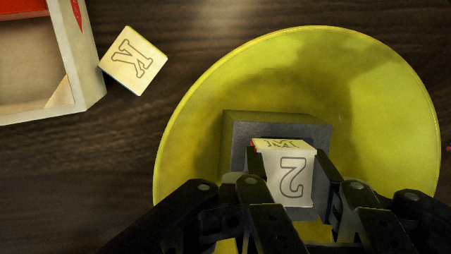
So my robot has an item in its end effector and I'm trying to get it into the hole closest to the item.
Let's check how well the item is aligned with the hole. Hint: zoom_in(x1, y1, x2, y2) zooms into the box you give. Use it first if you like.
zoom_in(180, 100, 330, 250)
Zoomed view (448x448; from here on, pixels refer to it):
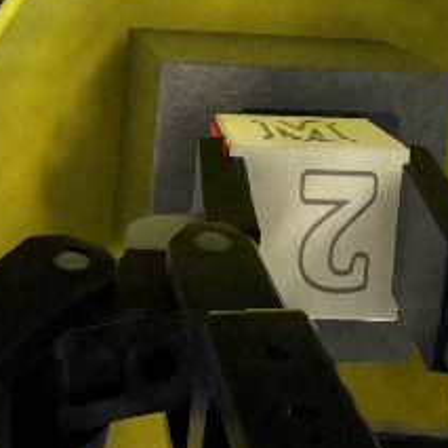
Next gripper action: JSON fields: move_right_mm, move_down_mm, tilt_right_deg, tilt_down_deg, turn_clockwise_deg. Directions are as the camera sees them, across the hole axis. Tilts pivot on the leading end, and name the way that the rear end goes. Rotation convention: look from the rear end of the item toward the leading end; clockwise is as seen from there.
{"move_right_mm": 10.3, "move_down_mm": 5.6, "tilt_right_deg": 11, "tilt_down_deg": 8, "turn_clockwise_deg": 2}
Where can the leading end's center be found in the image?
(286, 190)
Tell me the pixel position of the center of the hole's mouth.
(310, 190)
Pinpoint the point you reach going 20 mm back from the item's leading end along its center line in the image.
(304, 214)
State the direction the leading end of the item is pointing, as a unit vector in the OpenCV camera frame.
[0.00, -0.10, 0.99]
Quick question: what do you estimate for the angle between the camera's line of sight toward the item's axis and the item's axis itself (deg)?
16
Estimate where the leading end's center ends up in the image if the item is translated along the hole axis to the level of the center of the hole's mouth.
(265, 169)
